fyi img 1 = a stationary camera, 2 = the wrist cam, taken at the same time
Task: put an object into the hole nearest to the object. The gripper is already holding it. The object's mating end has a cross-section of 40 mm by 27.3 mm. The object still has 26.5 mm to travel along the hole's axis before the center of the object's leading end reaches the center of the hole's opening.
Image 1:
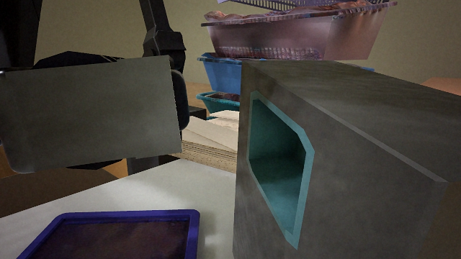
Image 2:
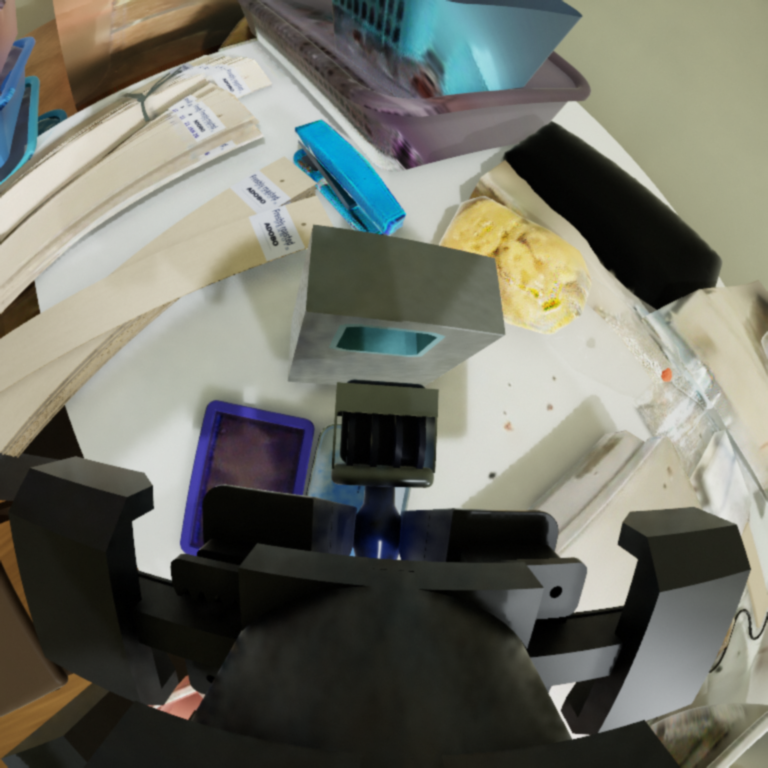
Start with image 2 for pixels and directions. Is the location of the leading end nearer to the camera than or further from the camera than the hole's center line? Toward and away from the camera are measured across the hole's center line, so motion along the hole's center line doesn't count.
nearer
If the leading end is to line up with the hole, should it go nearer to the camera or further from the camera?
further
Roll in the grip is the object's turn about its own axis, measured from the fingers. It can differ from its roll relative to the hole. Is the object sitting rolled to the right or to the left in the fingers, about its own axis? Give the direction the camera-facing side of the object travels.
right
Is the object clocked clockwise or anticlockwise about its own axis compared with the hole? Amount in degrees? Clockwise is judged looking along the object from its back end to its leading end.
anticlockwise, 10 deg
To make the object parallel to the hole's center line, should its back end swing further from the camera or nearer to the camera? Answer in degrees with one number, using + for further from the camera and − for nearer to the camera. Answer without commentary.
-5
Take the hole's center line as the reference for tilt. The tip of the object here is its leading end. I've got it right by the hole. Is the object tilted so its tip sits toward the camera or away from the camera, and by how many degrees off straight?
Tip toward the camera, 5°
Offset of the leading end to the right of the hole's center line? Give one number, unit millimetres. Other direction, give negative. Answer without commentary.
-0.1
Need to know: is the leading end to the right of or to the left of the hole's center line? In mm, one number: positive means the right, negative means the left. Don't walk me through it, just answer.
-0.1
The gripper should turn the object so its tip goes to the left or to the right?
So the tip goes to the left.
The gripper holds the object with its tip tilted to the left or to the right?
The tip is tilted to the right.
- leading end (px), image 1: (186, 95)
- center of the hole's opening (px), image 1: (269, 156)
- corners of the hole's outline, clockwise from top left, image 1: (253, 93), (307, 143), (291, 241), (248, 163)
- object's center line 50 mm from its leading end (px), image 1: (6, 115)
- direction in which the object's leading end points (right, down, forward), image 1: [0.98, -0.13, 0.15]
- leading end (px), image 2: (385, 383)
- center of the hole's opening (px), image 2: (385, 342)
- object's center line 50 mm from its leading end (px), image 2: (379, 503)
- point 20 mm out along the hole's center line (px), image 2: (385, 381)
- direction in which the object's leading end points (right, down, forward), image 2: [0.05, -0.98, 0.17]
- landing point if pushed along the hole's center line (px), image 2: (384, 324)
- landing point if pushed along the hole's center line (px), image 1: (268, 92)
